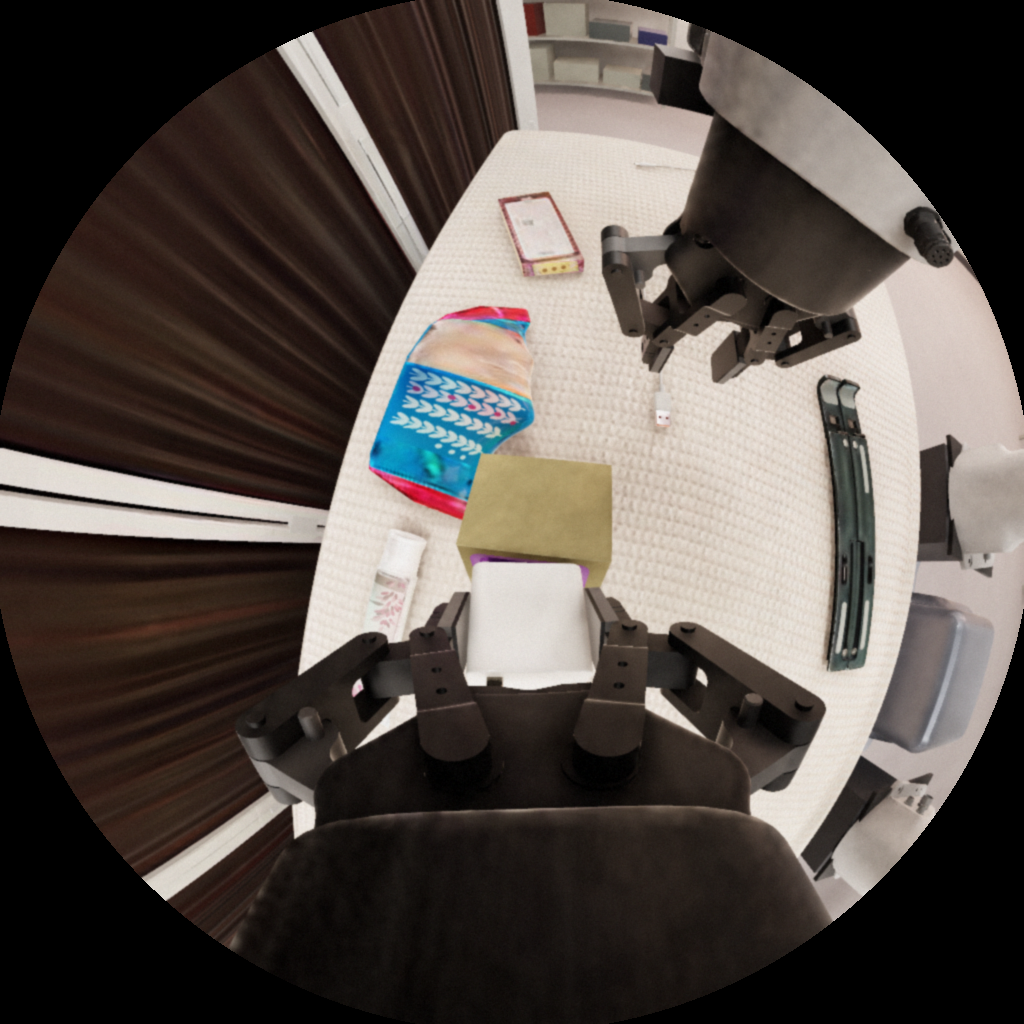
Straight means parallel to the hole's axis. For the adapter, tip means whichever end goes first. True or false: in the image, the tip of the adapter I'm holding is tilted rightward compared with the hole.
False

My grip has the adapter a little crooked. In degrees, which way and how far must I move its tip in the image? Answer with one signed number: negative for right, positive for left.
-9°

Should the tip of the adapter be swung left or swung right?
It should be swung right.

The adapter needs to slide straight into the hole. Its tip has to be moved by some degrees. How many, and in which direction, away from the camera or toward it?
9 degrees, toward the camera.

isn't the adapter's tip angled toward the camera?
no

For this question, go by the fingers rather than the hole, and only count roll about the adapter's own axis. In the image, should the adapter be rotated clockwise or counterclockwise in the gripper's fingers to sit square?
counterclockwise

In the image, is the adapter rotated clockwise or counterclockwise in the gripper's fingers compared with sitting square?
clockwise

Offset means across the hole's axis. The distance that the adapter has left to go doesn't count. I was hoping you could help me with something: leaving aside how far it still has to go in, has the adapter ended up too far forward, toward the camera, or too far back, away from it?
forward

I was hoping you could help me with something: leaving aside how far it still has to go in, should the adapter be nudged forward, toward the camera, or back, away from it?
back

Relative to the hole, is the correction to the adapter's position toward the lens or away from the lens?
Away from the lens

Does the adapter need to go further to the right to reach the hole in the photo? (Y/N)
Y

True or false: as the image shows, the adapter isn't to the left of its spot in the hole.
False

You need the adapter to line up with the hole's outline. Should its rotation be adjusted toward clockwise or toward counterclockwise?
It should be adjusted toward counterclockwise.

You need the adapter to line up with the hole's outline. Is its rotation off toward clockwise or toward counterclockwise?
It's off toward clockwise.
